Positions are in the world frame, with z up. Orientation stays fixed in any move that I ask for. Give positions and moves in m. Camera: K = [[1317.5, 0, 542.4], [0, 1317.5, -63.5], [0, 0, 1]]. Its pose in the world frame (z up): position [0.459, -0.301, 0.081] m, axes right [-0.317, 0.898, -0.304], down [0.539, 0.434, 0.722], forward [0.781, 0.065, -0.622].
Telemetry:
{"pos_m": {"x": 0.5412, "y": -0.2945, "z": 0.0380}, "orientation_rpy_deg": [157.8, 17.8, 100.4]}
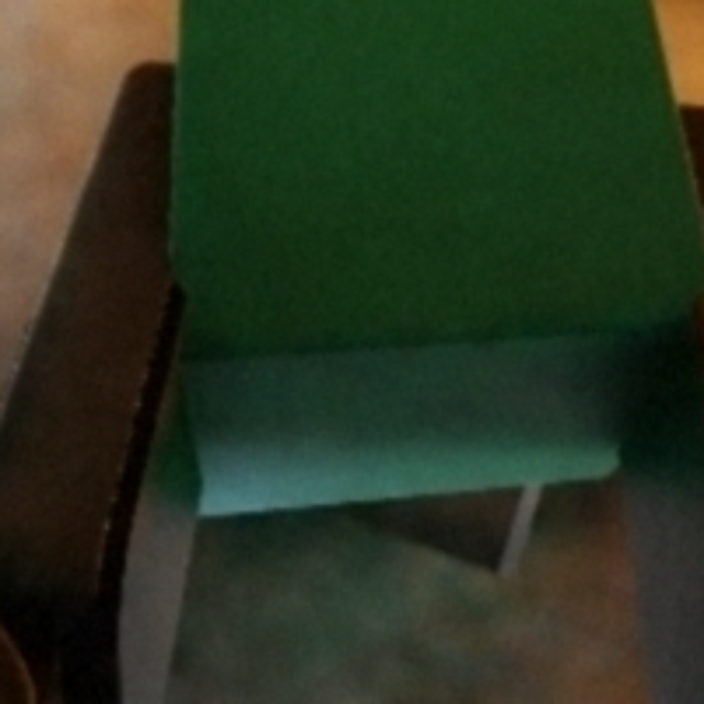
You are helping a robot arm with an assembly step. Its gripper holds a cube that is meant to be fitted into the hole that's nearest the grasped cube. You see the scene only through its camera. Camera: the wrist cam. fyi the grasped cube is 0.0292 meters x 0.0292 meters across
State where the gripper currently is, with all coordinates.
{"x": 0.5412, "y": -0.2945, "z": 0.0380}
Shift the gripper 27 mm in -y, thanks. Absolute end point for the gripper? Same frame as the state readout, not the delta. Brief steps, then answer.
Now at {"x": 0.5412, "y": -0.2945, "z": 0.0380}
Move by {"x": 0.0000, "y": -0.0270, "z": 0.0000}
x: 0.5412 + 0.0000 = 0.5412
y: -0.2945 - 0.0270 = -0.3215
z: 0.0380 + 0.0000 = 0.0380
Answer: {"x": 0.5412, "y": -0.3215, "z": 0.0380}
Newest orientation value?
[157.8, 17.8, 100.4]
